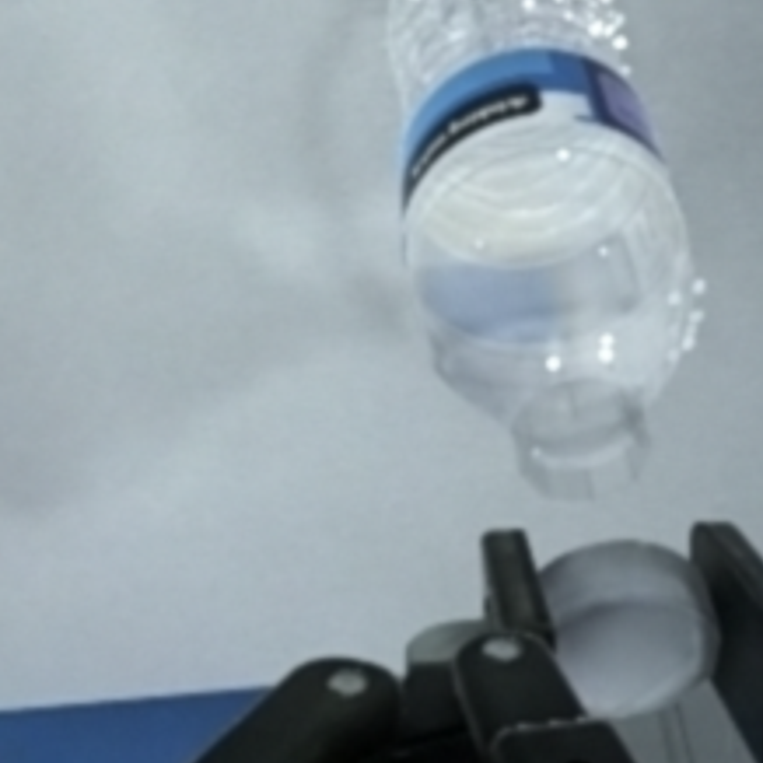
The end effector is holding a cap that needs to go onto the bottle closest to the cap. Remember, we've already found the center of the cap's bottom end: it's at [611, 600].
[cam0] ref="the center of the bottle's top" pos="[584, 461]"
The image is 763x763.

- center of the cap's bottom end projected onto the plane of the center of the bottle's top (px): [581, 453]
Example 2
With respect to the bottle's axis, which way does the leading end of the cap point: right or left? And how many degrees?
left, 1.1°
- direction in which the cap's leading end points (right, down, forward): [-0.02, -0.63, 0.78]
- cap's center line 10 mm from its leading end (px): [622, 652]
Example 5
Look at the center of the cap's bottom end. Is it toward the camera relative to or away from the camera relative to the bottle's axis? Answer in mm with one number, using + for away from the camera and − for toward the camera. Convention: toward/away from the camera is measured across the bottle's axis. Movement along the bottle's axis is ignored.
-2.6
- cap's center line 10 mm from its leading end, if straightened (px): [622, 656]
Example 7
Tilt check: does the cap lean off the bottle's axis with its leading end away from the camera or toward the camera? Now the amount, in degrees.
away, 6.3°
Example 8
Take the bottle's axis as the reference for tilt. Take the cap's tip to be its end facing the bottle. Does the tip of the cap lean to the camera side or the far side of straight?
It leans to the far side, by 6.3°.
